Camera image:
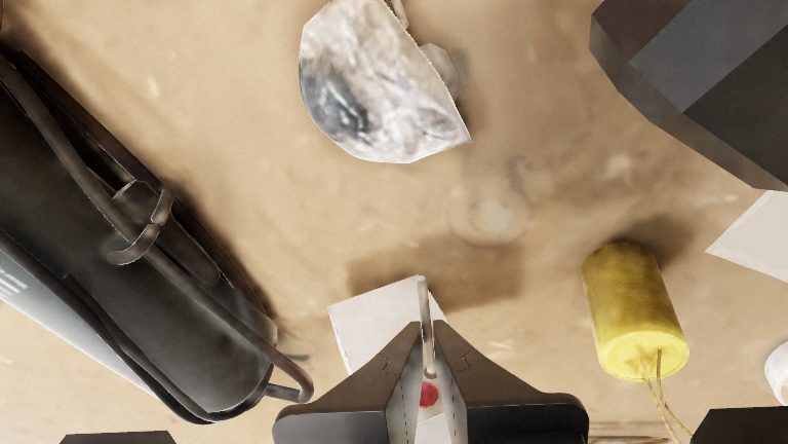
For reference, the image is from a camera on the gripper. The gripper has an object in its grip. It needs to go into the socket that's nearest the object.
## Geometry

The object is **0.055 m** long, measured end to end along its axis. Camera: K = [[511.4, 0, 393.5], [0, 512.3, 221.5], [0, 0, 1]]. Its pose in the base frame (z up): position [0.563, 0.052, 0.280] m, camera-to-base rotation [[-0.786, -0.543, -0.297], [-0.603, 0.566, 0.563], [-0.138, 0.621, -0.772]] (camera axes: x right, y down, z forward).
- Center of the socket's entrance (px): [423, 394]
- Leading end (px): [431, 374]
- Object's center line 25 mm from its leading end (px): [427, 335]
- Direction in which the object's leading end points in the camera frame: [0.11, 0.79, 0.60]
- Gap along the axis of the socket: 15.8 mm
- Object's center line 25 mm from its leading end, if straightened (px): [427, 335]
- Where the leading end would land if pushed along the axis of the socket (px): [434, 396]
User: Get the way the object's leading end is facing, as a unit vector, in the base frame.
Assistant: [-0.70, 0.72, 0.01]
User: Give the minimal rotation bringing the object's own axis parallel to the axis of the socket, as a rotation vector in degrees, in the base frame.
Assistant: [0, 0, 0]
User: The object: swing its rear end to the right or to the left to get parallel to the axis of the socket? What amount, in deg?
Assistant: 0.1° left
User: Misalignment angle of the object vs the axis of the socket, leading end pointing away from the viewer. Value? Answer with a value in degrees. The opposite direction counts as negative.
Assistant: -0.5
